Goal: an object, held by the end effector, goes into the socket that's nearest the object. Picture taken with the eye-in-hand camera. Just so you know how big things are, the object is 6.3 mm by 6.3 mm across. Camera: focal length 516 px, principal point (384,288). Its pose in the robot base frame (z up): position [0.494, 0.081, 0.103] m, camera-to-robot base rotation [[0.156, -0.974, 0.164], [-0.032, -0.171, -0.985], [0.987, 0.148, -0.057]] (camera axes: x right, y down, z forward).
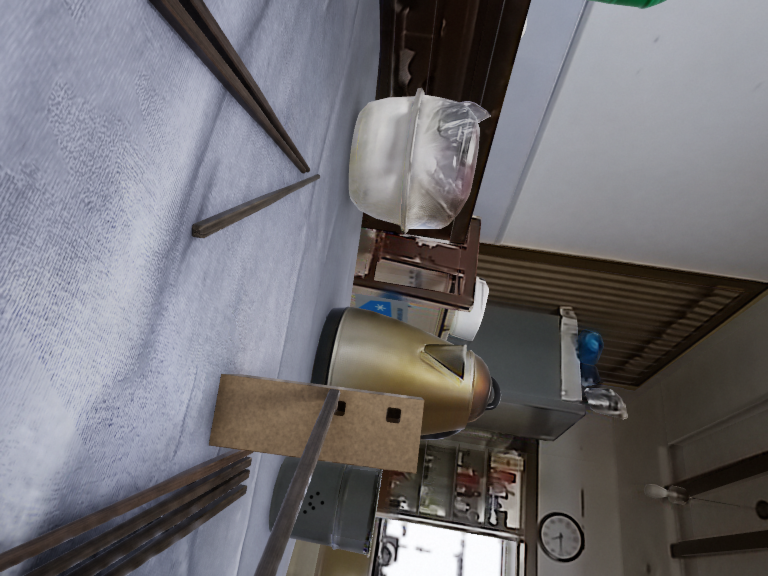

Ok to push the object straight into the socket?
No. Swing the object's tail end 16° up in the image, pivoting on its leading end. Turn it 5° counterclockwise, as seen from its tail end. Move the object 1.5 mm right and 8.3 mm down in the image. Then slide it straight in.
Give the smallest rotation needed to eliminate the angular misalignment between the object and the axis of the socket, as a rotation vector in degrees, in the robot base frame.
[-3, 0, -16]
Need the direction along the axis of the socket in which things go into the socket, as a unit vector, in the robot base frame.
[0.00, -1.00, 0.00]
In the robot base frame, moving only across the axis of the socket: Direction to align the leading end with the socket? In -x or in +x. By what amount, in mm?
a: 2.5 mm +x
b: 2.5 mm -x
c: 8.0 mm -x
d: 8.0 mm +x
c
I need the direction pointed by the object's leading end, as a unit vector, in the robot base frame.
[0.27, -0.96, -0.05]
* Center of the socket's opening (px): (338,408)
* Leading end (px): (334,393)
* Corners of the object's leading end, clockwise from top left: (330,387), (340,389), (338,399), (328,397)
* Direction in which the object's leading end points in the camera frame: [0.02, -0.10, 0.99]
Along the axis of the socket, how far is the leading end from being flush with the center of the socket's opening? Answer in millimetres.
Unclear from nearly end-on: roughly 0 to 21 mm. A look from the side would help.
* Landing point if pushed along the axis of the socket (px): (335,393)
